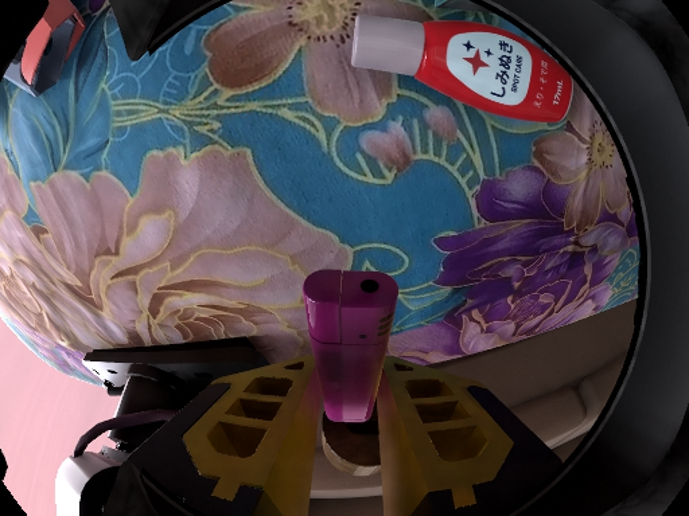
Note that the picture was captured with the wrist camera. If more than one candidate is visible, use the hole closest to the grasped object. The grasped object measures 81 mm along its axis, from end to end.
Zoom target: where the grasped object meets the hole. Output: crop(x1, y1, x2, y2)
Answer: crop(270, 310, 420, 460)
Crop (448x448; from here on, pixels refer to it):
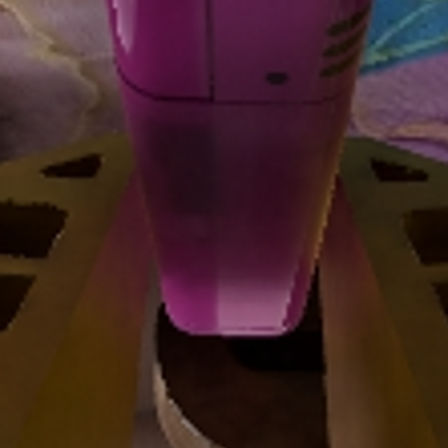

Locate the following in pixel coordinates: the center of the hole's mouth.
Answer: [294, 339]

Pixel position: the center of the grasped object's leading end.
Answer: [234, 304]

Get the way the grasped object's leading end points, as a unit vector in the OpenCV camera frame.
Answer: [0.01, 0.76, 0.65]

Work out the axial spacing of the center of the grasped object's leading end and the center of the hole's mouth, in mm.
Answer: 9.9 mm

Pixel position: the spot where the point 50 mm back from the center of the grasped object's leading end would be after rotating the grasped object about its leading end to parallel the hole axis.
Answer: [270, 126]

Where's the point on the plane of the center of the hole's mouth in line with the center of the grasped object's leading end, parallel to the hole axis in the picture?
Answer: [230, 325]

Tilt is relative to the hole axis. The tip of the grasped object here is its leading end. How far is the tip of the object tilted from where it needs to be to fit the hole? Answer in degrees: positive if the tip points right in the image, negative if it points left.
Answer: +3°

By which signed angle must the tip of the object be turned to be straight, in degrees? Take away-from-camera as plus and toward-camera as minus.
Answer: -3°

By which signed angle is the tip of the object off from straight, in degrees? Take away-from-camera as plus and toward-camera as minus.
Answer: +3°
